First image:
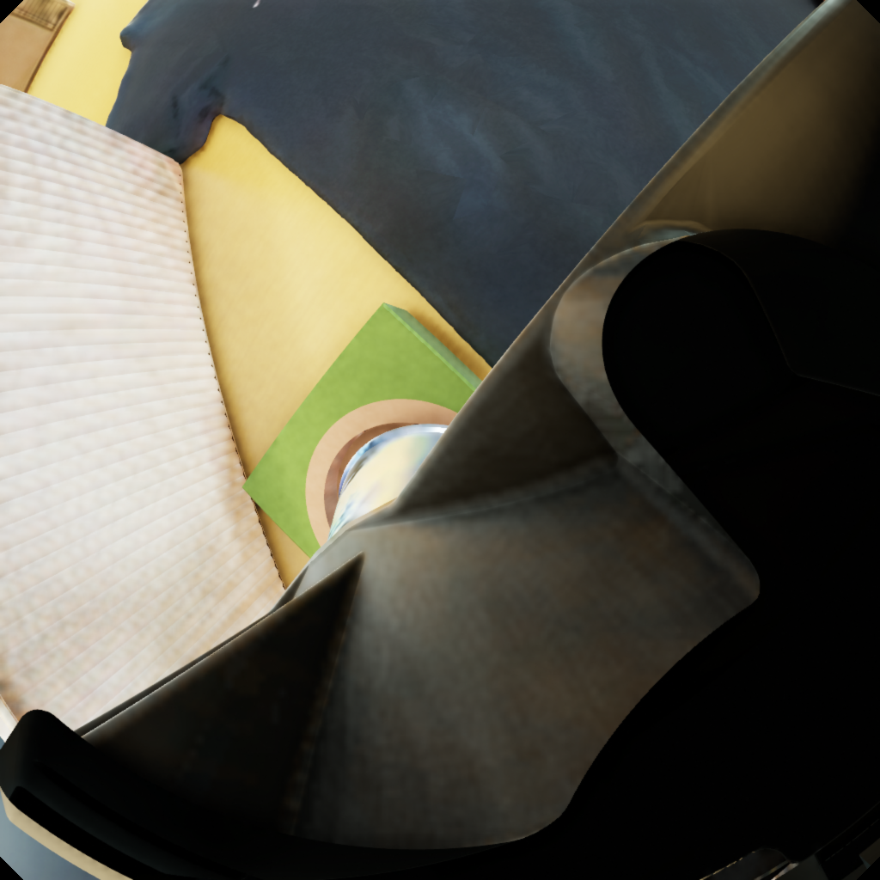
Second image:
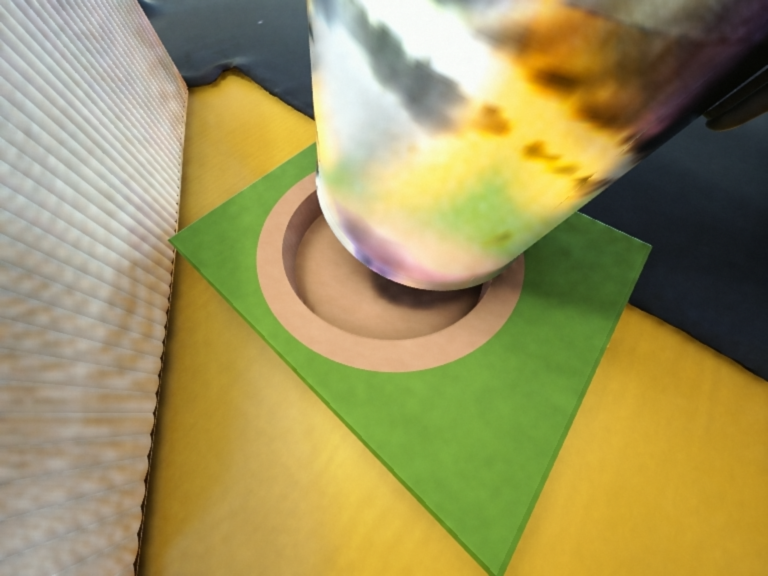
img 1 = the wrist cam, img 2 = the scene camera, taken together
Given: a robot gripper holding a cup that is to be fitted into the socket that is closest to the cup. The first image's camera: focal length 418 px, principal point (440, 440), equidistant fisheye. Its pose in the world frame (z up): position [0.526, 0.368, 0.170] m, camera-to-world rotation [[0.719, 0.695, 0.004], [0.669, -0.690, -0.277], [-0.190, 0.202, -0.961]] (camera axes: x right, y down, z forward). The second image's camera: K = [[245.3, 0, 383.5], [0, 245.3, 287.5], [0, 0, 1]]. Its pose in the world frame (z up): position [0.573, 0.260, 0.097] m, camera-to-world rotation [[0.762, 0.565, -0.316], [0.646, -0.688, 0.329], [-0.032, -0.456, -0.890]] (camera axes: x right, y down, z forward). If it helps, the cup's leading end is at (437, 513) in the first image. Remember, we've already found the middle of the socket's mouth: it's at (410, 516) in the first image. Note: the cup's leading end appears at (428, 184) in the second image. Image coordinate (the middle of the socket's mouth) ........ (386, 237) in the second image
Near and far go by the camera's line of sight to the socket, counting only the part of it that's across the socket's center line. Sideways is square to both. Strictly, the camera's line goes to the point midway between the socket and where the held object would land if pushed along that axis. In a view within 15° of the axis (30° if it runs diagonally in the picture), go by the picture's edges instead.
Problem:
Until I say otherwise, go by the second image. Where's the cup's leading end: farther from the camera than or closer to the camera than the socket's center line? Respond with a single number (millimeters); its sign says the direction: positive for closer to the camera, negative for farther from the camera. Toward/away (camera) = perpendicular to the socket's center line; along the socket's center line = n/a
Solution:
-9.2

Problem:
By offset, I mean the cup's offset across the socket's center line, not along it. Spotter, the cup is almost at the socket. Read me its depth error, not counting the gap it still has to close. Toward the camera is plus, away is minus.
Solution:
-9.2 mm

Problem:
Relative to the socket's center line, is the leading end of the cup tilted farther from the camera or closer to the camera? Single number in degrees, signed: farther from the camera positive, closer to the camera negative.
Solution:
13

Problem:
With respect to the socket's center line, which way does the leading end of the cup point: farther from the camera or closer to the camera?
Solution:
farther

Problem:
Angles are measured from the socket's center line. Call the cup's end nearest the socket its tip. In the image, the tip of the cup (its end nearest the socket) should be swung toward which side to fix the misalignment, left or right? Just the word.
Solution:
right

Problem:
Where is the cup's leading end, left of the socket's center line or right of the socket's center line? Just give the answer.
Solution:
right

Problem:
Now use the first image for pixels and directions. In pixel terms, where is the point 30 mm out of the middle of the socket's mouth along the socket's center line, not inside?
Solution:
(385, 552)

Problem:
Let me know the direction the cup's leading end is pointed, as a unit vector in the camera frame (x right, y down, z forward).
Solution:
[0.06, -0.44, 0.90]

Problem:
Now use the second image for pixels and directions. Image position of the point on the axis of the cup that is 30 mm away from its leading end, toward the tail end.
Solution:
(474, 79)

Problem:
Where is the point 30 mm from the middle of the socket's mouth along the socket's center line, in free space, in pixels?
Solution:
(384, 152)

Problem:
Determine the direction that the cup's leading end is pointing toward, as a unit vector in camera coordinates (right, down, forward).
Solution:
[-0.10, 0.23, 0.97]

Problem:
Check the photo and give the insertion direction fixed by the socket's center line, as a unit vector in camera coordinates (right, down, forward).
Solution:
[0.03, 0.46, 0.89]

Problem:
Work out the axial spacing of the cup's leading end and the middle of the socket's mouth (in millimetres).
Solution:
13.9 mm

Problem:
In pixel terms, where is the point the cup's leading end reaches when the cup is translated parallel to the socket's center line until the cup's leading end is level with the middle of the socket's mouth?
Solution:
(423, 217)

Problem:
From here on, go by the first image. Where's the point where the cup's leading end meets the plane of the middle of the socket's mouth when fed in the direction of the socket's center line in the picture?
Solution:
(444, 499)

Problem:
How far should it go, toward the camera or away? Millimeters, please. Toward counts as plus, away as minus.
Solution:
-13.0 mm
